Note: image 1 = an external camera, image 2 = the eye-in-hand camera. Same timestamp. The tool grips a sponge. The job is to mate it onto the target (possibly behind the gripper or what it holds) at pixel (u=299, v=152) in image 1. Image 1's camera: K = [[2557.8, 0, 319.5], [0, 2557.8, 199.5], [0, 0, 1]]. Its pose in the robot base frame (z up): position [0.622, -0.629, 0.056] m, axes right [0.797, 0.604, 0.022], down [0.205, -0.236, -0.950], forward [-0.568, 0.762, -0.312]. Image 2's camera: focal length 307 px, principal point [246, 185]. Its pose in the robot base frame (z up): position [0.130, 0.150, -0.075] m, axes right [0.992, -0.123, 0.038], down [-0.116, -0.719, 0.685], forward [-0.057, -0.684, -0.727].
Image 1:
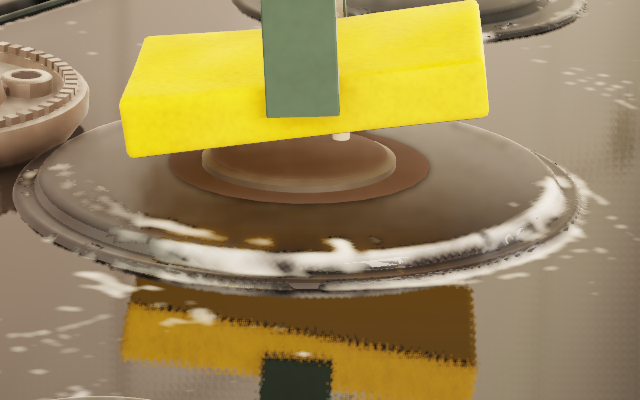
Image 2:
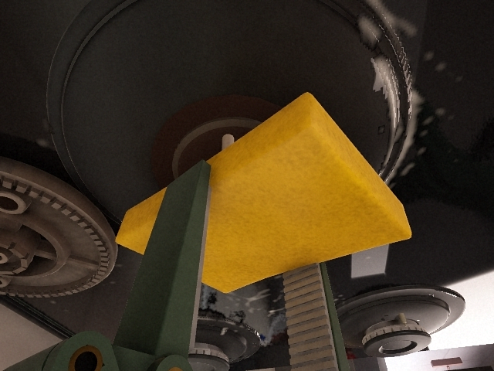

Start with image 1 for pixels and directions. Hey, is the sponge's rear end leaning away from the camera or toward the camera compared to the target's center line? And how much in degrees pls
Toward, 0.3°
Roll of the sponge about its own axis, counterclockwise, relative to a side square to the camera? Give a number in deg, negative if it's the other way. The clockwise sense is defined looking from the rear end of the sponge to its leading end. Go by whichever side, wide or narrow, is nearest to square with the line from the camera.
-4.6
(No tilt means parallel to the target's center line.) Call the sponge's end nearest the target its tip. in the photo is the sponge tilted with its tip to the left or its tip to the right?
right
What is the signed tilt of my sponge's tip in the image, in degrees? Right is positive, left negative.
8.9°
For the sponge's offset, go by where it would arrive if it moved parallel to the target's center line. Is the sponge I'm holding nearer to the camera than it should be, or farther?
It's nearer than it should be.
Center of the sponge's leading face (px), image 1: [312, 104]
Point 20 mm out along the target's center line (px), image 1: [300, 96]
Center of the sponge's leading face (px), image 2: [255, 206]
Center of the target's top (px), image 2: [233, 173]
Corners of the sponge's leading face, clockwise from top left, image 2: [126, 209], [308, 88], [402, 202], [228, 265]
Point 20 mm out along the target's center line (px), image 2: [234, 200]
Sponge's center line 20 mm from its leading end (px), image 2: [252, 240]
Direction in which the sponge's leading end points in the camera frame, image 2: [0.07, -0.76, 0.65]
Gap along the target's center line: 20.3 mm
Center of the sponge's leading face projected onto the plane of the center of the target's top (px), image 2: [252, 179]
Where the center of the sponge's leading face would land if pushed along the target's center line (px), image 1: [311, 162]
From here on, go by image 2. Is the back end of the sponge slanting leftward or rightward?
It slants leftward.
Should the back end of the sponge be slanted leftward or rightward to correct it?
It should be slanted rightward.
